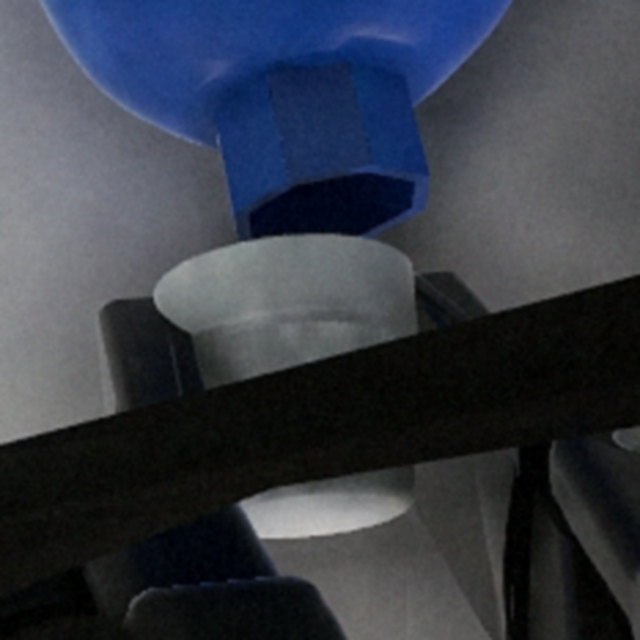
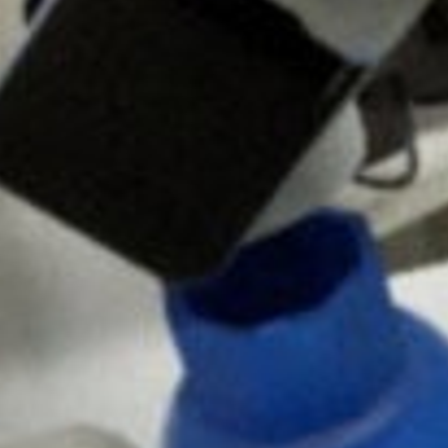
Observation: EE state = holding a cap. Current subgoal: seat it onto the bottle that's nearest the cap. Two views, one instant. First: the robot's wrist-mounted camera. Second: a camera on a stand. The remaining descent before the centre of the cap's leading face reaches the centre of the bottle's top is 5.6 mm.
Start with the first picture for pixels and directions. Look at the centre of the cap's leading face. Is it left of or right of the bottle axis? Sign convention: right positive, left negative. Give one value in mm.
-6.1
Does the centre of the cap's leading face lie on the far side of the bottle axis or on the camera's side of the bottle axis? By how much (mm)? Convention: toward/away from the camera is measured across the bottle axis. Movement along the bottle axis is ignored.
far side, 1.4 mm
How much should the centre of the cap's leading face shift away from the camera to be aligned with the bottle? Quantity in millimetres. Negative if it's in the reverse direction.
-1.4
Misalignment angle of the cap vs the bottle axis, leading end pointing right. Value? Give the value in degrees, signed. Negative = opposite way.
3
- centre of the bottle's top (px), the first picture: [330, 210]
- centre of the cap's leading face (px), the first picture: [280, 280]
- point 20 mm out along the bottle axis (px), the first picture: [373, 404]
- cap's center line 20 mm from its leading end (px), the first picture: [309, 479]
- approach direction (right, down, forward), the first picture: [-0.11, -0.92, 0.38]
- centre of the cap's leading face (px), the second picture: [224, 182]
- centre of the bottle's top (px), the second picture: [269, 266]
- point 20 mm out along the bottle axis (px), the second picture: [207, 58]
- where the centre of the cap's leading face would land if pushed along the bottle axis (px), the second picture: [241, 236]
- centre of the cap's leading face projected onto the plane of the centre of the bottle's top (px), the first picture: [270, 228]
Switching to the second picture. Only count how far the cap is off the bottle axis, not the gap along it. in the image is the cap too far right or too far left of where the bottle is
too far left
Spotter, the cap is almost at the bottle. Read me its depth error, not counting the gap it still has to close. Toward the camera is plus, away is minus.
-6.0 mm
